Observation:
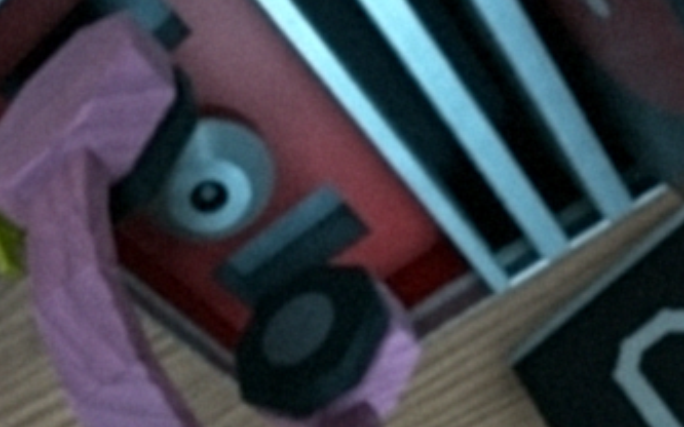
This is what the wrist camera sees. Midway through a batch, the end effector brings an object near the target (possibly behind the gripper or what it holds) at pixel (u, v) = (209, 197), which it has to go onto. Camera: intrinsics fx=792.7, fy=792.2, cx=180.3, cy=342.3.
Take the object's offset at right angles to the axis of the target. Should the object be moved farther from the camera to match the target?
Yes

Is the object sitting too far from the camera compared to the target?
No

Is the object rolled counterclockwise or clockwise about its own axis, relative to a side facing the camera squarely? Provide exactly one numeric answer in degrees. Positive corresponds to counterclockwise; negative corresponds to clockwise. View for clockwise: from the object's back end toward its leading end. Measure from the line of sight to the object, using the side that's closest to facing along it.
+31

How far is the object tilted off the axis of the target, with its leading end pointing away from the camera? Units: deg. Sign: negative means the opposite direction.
+1

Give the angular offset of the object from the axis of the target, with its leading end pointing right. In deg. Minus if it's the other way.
+2

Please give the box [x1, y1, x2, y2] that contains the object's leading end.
[20, 22, 357, 338]

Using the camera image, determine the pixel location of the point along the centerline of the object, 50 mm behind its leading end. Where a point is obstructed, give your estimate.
x=232, y=334

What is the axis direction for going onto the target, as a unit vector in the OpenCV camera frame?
[-0.11, -0.67, 0.73]

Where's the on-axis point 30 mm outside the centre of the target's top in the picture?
x=226, y=264

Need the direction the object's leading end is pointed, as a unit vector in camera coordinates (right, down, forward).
[-0.07, -0.67, 0.74]

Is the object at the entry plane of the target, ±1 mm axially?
No

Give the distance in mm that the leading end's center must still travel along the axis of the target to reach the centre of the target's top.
8.5 mm

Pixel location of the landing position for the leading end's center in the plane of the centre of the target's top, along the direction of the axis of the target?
x=205, y=189
